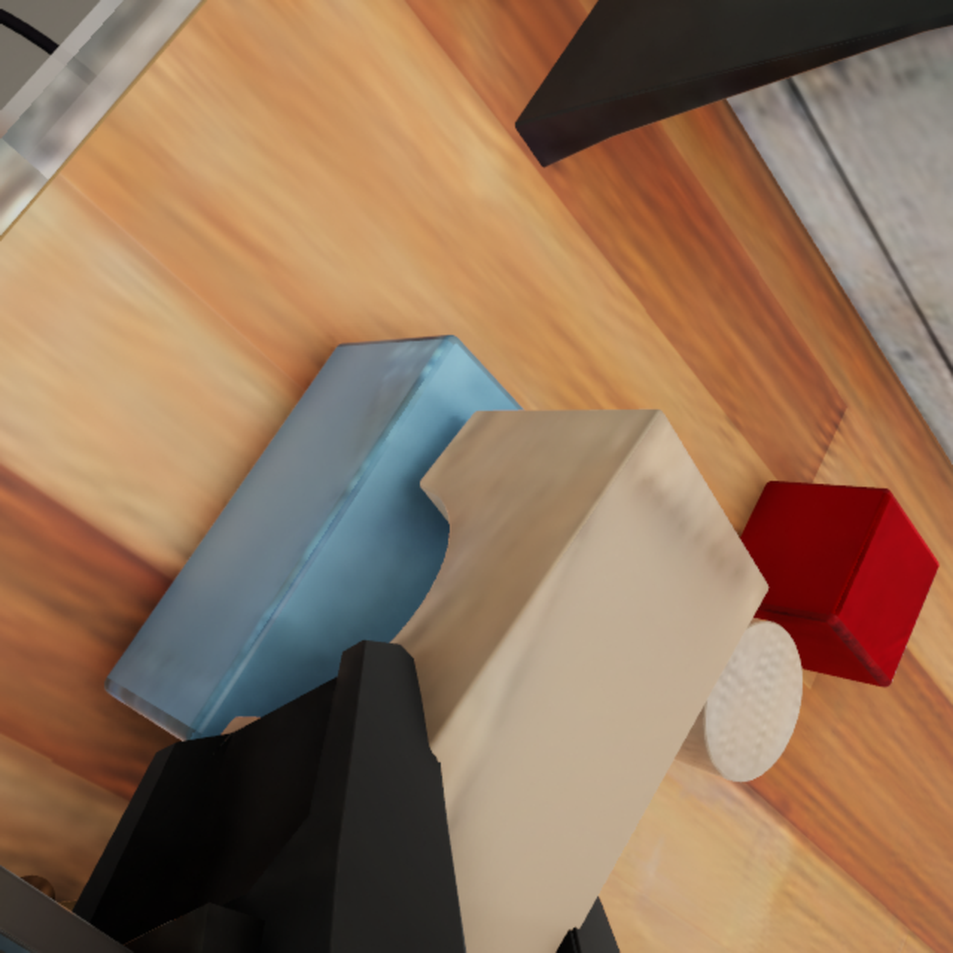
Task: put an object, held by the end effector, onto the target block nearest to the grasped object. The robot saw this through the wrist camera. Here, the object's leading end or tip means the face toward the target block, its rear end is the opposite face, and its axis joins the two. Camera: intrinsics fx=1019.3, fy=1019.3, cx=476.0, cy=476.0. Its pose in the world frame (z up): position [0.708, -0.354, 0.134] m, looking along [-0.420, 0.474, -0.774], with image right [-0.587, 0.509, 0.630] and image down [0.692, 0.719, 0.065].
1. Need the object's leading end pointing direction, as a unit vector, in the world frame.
[0.03, 0.00, -1.00]
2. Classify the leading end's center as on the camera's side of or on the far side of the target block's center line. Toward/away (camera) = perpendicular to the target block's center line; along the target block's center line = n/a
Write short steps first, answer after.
Leading end at (393,676), target block at (405,583)
Gap along the axis ≈ 5.1 mm
Pushed straight on, it lands at (370,668)
Its miss has a component of 7.9 px towards the camera
Scale that way ≈ 6.43 px/mm
Offset = 7.9 / 6.43 = 1.2 mm
So: camera's side
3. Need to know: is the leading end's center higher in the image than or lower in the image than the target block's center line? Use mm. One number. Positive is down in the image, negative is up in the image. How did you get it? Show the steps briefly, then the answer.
Leading end at (393,676), target block at (405,583)
Gap along the axis ≈ 5.1 mm
Pushed straight on, it lands at (370,668)
Its miss has a component of 91.1 px down in the image
Scale that way ≈ 8.06 px/mm
Offset = 91.1 / 8.06 = 11.3 mm
So: +11.3
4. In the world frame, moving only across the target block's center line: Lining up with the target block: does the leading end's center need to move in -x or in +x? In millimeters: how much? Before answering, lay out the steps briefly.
Move down in the image ≈ -11.3 mm, along [0.89, 0.45, 0.00]
Move away from the camera ≈ 1.2 mm, along [-0.45, 0.89, 0.00]
x: -11.3 × 0.89 + 1.2 × -0.45 = -10.6 mm
So: -x, 10.6 mm
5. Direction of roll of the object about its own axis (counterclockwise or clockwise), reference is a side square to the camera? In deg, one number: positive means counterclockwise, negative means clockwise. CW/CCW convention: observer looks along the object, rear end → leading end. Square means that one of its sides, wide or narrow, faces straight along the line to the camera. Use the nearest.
-22
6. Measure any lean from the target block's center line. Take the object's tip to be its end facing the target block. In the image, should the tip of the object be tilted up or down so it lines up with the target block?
up
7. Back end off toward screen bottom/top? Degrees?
Toward screen top, 2°
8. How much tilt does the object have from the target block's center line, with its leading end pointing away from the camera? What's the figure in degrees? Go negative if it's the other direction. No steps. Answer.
-1
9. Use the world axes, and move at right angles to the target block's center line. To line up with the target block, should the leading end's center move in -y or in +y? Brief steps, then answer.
Move down in the image ≈ -11.3 mm, along [0.89, 0.45, 0.00]
Move away from the camera ≈ 1.2 mm, along [-0.45, 0.89, 0.00]
y: -11.3 × 0.45 + 1.2 × 0.89 = -4.0 mm
So: -y
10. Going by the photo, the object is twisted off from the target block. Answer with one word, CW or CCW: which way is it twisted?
CW
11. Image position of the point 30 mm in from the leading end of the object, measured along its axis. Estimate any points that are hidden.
(571,735)
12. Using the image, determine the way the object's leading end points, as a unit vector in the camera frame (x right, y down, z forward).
[-0.65, -0.04, 0.76]
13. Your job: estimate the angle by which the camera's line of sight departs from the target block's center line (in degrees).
36°
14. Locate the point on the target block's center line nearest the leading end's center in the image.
(429,589)
